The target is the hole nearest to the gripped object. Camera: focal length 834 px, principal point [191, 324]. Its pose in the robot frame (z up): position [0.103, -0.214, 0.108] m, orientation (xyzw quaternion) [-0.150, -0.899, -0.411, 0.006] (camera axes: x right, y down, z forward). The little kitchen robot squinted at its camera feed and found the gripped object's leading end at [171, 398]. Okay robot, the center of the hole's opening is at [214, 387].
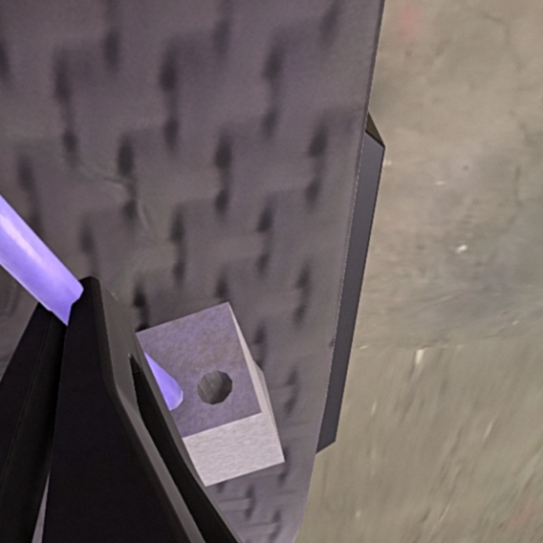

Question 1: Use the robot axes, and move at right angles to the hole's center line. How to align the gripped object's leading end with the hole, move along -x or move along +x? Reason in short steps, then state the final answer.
Move right ≈ 8.6 mm, along [-0.98, 0.04, 0.19]
Move down in the image ≈ -3.7 mm, along [0.20, 0.23, 0.95]
x: 8.6 × -0.98 + -3.7 × 0.2 = -9.2 mm
Answer: -x
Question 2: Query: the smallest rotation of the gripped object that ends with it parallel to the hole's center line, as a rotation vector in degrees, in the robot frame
[-2, -1, -6]
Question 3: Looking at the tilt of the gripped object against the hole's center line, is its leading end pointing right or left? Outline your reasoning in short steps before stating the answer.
Leading end at [171, 398]
50 mm back along its center line: [64, 292]
If it were straight, that would be at [94, 291]
The difference has a component of 30.7 px left
At about 5.81 px/mm, that's 30.7 / 5.81 = 5.3 mm
Its rear end leans asin(5.3 / 50) = 6° that way, so its leading end points right
Answer: Right
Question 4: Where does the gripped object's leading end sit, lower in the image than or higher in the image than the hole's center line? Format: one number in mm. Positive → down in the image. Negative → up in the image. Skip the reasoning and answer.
+3.7
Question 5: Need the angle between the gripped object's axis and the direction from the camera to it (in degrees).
30
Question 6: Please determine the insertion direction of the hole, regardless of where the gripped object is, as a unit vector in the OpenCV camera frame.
[0.23, 0.43, 0.87]
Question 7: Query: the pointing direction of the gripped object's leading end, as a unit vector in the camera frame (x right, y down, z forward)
[0.33, 0.42, 0.84]
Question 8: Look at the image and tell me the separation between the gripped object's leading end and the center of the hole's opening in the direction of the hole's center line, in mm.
4.8
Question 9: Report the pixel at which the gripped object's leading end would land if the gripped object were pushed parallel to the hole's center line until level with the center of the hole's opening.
[176, 406]
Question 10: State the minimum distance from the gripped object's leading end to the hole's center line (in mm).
9.4
